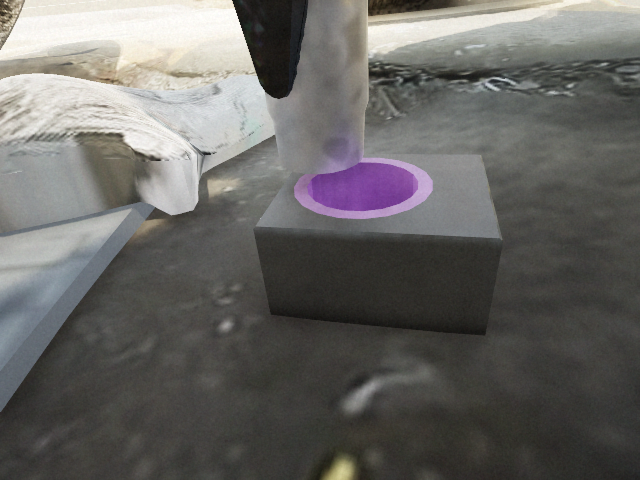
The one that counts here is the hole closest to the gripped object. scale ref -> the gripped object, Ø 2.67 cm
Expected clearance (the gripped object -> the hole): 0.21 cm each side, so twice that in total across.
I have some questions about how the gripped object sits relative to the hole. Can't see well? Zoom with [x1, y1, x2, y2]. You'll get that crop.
[130, 0, 480, 350]
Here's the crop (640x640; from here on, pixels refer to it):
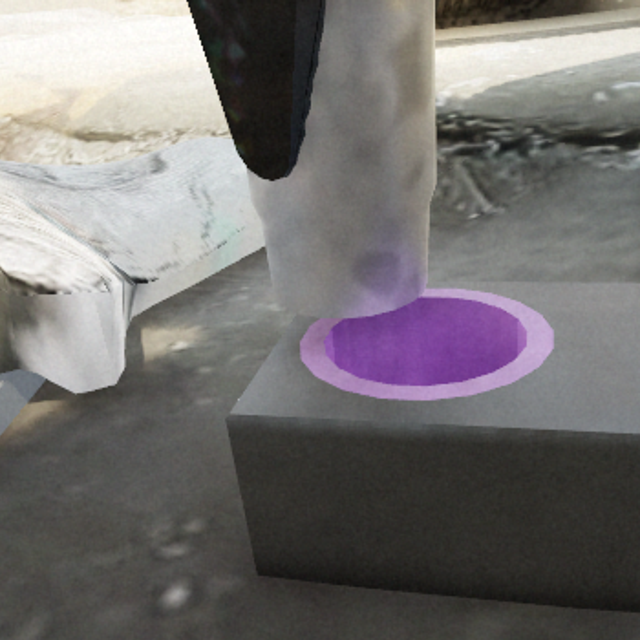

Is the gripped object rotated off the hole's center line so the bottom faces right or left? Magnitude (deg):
Left, 0.7°

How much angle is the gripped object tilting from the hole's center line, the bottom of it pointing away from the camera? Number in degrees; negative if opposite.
+0.8

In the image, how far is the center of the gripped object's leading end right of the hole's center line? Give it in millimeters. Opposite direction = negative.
-11.0

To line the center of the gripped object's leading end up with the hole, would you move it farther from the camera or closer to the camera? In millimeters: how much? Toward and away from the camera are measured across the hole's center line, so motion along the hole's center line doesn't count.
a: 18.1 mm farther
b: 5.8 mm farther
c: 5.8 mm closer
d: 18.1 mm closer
c

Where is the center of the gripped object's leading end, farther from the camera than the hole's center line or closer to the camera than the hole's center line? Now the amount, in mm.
Farther, 5.8 mm

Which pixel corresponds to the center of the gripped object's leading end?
[350, 286]

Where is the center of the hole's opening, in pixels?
[424, 336]

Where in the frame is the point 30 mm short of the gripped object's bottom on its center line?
[334, 75]

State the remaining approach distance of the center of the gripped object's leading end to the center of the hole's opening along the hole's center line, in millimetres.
6.8 mm

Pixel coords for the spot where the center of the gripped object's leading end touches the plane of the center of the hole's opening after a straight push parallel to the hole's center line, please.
[353, 325]

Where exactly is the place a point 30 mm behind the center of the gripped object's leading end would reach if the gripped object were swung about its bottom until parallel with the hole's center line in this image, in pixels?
[331, 75]

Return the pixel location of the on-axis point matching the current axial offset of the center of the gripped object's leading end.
[423, 295]
